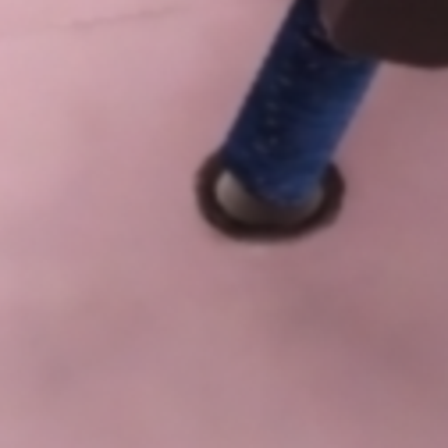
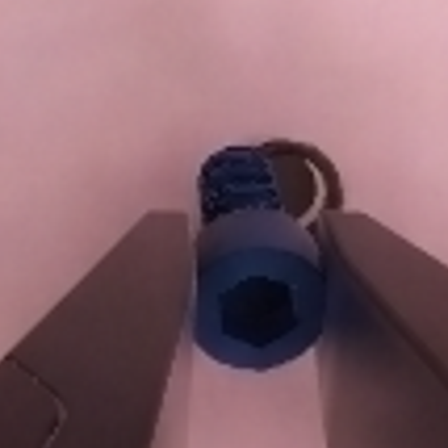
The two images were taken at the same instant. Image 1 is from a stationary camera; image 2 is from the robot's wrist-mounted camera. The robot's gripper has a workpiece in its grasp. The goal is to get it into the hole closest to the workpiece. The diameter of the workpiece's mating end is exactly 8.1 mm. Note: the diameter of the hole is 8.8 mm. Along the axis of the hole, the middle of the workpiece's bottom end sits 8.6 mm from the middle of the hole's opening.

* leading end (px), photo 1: [265, 172]
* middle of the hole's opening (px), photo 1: [269, 189]
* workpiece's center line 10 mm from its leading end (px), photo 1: [313, 77]
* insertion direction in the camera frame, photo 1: [0.04, 0.71, 0.70]
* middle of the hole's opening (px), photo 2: [286, 193]
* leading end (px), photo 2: [235, 178]
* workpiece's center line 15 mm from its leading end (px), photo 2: [246, 242]
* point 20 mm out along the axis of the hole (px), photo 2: [304, 209]
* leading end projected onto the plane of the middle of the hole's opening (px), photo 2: [232, 173]
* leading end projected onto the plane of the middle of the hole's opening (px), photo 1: [261, 246]

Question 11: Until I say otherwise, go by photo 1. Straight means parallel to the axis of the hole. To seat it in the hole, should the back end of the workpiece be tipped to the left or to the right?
left

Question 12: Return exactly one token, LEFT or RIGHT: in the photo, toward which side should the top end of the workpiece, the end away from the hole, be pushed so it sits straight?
LEFT

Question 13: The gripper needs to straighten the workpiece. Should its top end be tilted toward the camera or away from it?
toward

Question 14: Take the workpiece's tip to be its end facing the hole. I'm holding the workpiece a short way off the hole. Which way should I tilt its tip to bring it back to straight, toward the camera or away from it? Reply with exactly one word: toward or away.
away

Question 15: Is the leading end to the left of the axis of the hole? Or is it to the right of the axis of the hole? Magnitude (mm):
0.4 mm left

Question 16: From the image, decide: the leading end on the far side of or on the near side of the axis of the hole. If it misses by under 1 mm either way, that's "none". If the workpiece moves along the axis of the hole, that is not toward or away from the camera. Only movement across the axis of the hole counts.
near side
